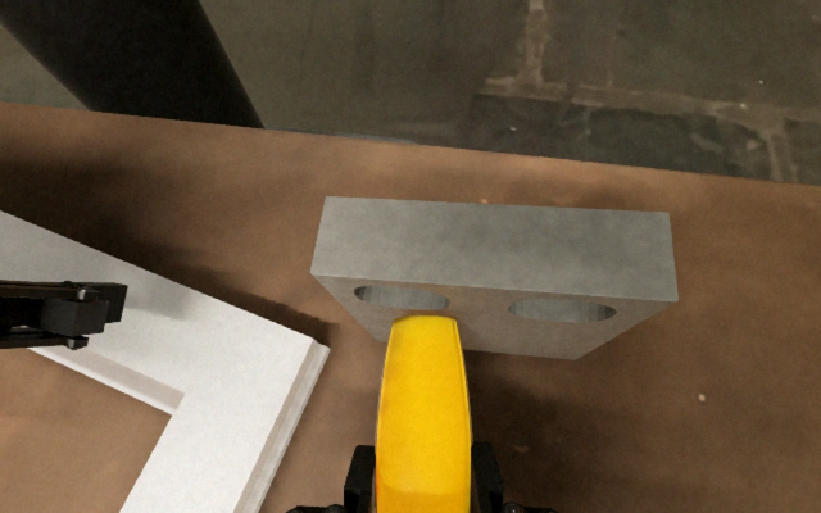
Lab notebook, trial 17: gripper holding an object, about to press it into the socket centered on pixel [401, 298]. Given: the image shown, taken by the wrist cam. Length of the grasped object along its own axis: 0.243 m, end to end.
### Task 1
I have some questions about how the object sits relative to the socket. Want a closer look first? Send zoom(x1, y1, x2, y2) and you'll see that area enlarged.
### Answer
zoom(220, 133, 600, 513)
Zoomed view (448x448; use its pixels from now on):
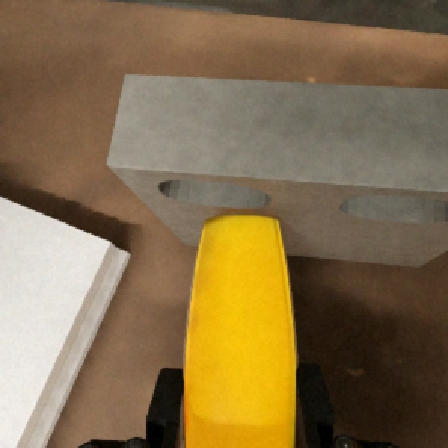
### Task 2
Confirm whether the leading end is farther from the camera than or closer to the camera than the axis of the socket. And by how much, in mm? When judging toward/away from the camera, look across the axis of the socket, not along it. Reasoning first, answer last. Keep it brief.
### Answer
Leading end at [241, 217], socket at [214, 195]
Gap along the axis ≈ 1.0 mm
Pushed straight in, it lands at [241, 214]
Its miss has a component of 15.5 px farther from the camera
Scale that way ≈ 0.8 px/mm
Offset = 15.5 / 0.8 = 19.4 mm
Answer: farther, 19.4 mm
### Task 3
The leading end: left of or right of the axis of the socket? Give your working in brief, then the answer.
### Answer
Leading end at [241, 217], socket at [214, 195]
Gap along the axis ≈ 1.0 mm
Pushed straight in, it lands at [241, 214]
Its miss has a component of 28.8 px right
Scale that way ≈ 3.28 px/mm
Offset = 28.8 / 3.28 = 8.8 mm
Answer: right
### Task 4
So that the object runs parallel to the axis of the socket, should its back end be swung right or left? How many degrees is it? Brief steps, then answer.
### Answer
Leading end at [241, 217]
50 mm back along its center line: [240, 389]
If it were straight, that would be at [223, 388]
The difference has a component of 15.9 px right
At about 3.55 px/mm, that's 15.9 / 3.55 = 4.5 mm
Its back end leans asin(4.5 / 50) = 5° that way, so its leading end points left
Answer: left, 5°
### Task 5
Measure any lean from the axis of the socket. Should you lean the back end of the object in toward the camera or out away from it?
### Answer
away
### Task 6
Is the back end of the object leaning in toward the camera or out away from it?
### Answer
toward
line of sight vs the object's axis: 71°
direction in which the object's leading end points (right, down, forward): [0.02, -0.89, 0.46]
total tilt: 8°
